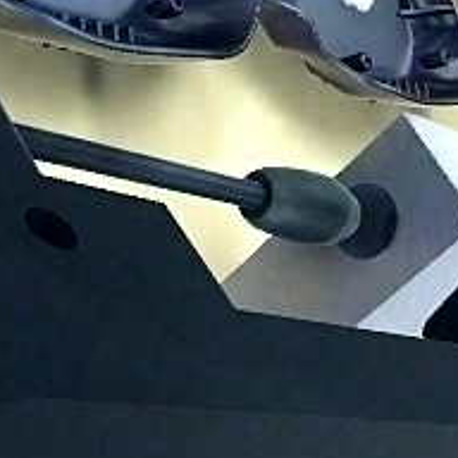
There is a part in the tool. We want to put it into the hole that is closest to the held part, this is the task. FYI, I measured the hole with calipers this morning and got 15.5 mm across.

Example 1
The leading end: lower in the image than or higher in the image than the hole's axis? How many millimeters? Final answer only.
Higher, 0.1 mm
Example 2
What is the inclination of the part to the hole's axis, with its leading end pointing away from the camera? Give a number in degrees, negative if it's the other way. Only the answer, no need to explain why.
0
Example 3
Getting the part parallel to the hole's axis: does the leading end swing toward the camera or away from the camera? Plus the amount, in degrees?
0°
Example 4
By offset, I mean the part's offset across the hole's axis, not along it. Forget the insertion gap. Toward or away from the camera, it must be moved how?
Toward the camera
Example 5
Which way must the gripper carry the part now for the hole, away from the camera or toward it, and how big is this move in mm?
Toward the camera, 4.0 mm.
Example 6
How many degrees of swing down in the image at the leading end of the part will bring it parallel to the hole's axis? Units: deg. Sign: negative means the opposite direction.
1
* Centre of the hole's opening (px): [364, 221]
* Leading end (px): [341, 215]
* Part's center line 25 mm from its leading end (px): [263, 198]
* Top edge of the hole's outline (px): [372, 183]
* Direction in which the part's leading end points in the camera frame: [0.72, 0.18, 0.67]
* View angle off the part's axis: 36°
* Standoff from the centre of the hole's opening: 2.3 mm
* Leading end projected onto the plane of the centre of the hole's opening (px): [348, 217]
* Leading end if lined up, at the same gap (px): [357, 219]
